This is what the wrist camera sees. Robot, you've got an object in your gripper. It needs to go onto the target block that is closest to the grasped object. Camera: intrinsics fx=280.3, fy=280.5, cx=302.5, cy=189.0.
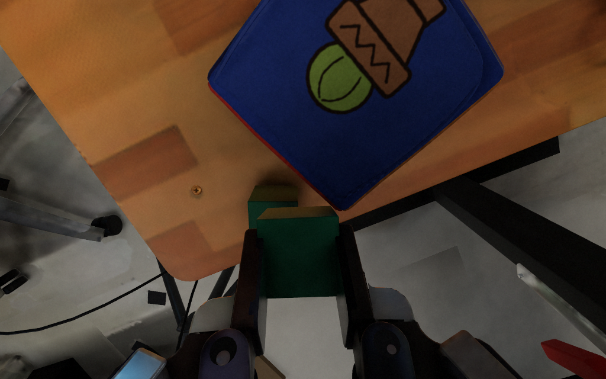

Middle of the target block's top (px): (273, 224)
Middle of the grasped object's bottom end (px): (300, 238)
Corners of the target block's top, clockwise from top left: (246, 201), (298, 201), (297, 246), (249, 246)
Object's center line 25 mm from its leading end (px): (299, 254)
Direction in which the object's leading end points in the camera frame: [0.00, -0.07, 1.00]
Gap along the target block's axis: 36 mm
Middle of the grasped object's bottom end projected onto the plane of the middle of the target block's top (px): (300, 207)
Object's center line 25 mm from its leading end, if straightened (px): (300, 271)
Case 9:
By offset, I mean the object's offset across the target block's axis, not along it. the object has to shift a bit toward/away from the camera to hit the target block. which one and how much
away, 13 mm
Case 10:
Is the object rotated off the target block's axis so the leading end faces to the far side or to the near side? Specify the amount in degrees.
Far side, 15°
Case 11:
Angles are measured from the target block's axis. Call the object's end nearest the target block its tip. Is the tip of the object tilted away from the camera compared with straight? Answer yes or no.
yes
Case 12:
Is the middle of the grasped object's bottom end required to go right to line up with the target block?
No
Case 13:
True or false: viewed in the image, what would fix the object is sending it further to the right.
False
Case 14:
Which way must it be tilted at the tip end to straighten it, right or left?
left
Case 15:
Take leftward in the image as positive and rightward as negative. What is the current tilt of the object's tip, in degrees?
-3°
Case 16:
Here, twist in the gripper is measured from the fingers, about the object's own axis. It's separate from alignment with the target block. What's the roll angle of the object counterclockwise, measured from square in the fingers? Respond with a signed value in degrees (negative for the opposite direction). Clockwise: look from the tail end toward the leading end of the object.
0
